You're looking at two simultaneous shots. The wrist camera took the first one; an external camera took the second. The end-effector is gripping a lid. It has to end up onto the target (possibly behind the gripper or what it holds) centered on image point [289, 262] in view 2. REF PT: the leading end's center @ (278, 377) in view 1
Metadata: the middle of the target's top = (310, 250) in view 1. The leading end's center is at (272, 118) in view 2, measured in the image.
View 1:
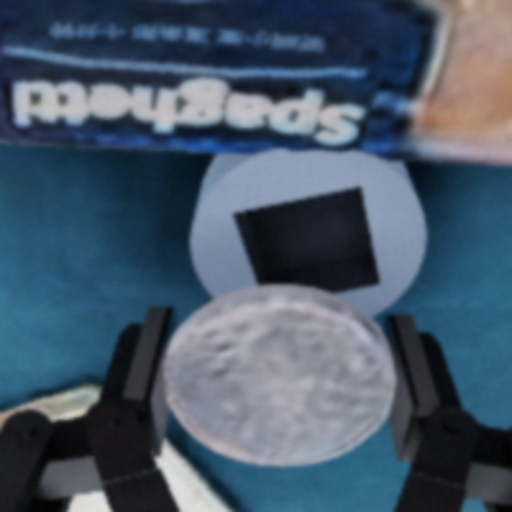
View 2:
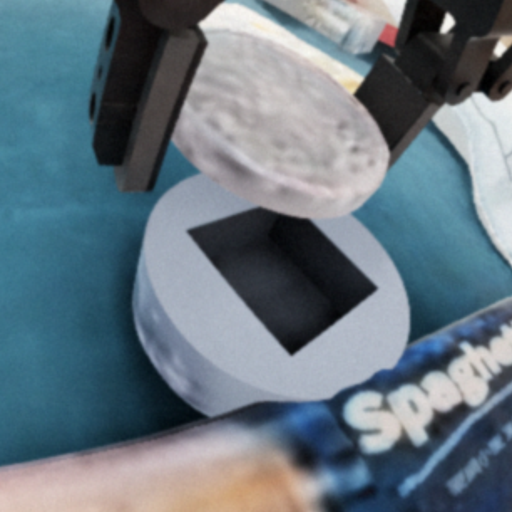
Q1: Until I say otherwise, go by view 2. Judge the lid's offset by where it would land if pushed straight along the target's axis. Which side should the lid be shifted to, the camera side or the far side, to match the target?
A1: The camera side, 28.8 mm.

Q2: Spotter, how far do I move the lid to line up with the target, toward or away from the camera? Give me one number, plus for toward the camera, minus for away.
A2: +28.8 mm

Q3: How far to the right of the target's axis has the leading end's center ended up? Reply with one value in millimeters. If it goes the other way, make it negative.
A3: -18.3

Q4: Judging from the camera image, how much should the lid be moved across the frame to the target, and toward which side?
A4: 18.3 mm toward the right

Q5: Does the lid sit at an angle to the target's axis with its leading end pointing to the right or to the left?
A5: left

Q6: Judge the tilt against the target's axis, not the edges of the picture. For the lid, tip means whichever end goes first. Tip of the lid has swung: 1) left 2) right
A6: 1

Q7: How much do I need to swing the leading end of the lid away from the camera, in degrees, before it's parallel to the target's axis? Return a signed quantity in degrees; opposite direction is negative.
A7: -4.9

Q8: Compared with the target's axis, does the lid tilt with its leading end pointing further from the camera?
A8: yes

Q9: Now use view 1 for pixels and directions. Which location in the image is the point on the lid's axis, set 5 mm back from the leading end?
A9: (279, 390)

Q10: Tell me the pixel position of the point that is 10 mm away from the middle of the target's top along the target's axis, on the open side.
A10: (312, 276)

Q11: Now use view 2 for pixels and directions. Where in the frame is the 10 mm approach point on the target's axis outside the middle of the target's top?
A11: (310, 229)

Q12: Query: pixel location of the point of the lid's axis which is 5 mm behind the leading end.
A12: (282, 103)

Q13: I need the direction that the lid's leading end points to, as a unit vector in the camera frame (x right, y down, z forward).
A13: [-0.52, 0.61, 0.60]

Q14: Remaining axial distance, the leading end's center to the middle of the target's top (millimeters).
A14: 12.9 mm

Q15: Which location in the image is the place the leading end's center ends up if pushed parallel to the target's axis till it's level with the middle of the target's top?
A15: (253, 159)

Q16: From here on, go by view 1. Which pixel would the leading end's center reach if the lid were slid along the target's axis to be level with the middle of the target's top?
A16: (278, 343)

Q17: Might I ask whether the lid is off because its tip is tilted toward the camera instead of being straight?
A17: No
